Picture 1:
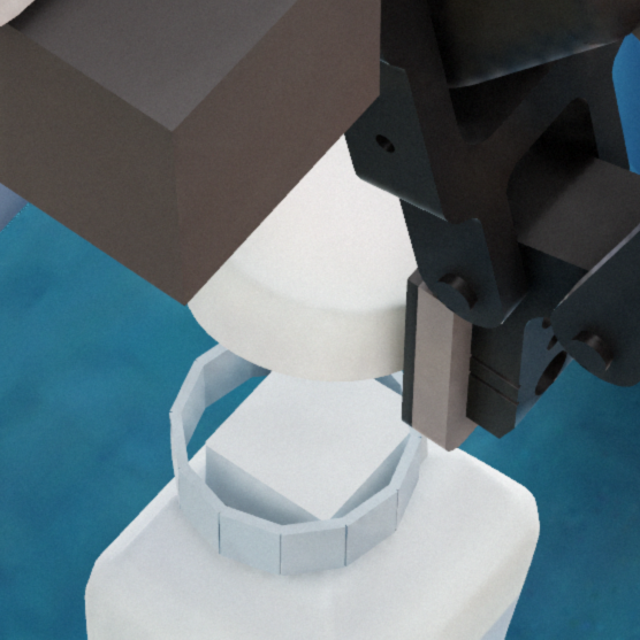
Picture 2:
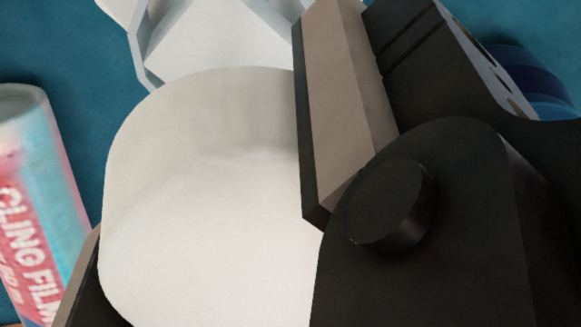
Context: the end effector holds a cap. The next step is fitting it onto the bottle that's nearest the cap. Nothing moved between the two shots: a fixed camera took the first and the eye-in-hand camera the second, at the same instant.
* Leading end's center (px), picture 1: [328, 271]
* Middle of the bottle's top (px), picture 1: [298, 424]
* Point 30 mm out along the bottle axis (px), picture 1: [299, 301]
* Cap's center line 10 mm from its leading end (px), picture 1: [338, 219]
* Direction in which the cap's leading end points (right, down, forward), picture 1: [-0.18, 0.63, 0.76]
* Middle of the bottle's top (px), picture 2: [227, 51]
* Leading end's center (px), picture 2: [250, 183]
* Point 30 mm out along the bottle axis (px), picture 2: [215, 159]
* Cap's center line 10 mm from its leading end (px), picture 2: [258, 245]
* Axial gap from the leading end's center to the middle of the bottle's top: 30.0 mm
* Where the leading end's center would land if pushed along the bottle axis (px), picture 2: [253, 72]
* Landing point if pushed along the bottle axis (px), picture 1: [325, 394]

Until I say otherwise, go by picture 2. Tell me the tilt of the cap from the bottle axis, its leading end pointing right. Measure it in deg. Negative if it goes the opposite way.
-7.0

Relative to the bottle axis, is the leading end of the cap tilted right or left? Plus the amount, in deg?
7.0 degrees left

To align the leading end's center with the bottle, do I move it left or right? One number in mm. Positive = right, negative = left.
-4.5

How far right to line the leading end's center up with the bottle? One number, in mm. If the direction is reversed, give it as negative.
-4.5

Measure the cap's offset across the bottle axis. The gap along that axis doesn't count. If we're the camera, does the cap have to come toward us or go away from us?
toward us

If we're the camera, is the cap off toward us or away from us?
away from us

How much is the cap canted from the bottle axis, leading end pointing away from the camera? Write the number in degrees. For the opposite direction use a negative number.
-6.2

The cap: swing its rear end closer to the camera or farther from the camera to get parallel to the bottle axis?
Closer

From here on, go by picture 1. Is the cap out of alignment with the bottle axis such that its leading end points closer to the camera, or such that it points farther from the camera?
Closer
